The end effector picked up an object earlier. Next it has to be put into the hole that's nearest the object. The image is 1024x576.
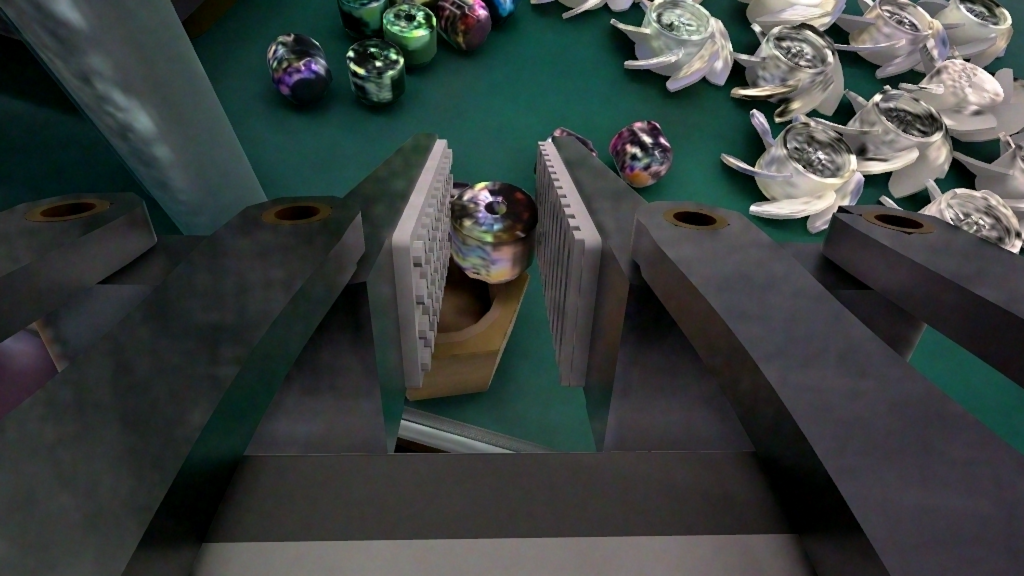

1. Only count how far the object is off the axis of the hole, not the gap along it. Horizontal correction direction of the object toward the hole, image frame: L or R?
L
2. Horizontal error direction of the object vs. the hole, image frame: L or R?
R
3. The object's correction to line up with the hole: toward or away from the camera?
Toward
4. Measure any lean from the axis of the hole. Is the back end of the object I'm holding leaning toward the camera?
No.
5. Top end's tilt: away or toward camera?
away
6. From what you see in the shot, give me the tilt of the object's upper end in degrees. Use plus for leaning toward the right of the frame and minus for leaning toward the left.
-4°
